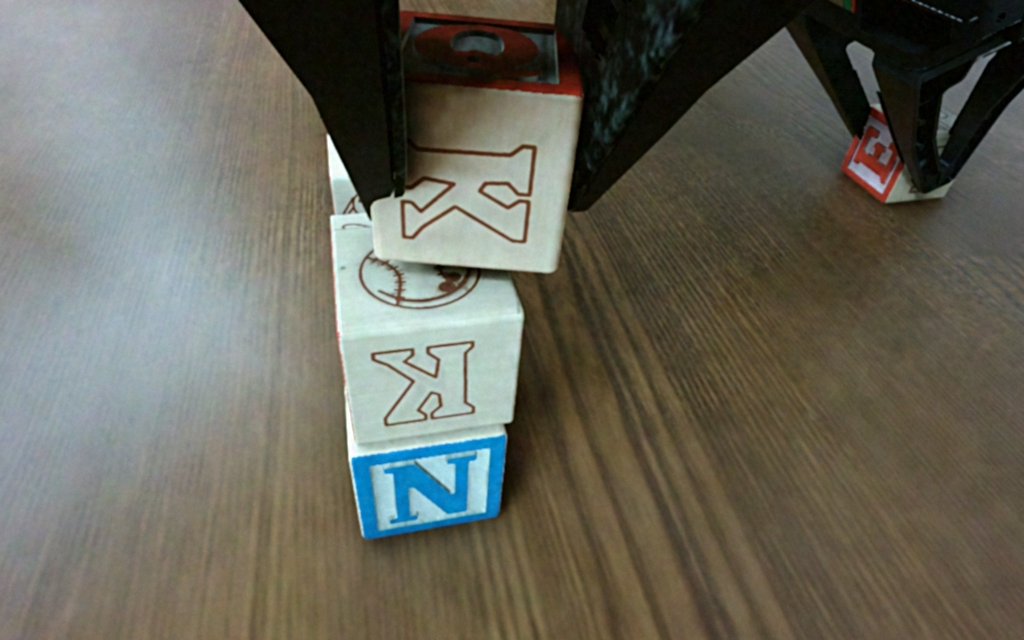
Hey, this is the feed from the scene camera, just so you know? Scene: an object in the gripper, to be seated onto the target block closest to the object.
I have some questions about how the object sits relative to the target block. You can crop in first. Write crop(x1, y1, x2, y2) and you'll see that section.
crop(260, 0, 690, 430)
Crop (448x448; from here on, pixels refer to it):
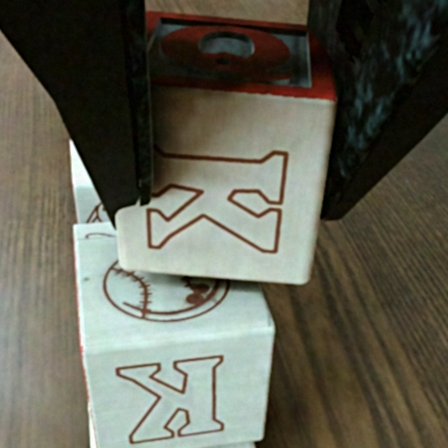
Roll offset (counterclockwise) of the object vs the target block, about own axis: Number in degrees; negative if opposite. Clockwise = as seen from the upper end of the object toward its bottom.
-15
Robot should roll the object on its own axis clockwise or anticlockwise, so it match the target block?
anticlockwise
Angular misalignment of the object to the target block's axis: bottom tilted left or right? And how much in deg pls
1 degree left
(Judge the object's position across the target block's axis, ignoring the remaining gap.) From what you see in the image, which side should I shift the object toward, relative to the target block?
The left
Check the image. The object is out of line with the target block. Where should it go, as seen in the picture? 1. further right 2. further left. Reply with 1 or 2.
2
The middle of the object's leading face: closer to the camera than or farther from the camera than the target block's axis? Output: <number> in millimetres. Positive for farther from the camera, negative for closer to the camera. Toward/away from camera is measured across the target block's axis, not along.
6.6
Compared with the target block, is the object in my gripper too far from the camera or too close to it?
It's too far from the camera.
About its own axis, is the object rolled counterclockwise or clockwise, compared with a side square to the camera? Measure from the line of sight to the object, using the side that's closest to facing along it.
clockwise
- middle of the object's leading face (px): (221, 227)
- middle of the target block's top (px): (168, 277)
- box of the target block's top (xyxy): [72, 223, 277, 348]
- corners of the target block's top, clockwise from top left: (72, 235), (238, 223), (277, 325), (78, 348)
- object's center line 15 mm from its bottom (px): (225, 145)
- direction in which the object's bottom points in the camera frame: [-0.08, 0.75, 0.66]
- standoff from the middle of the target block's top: 5.8 mm
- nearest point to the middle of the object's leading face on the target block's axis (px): (167, 249)
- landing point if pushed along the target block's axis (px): (220, 255)
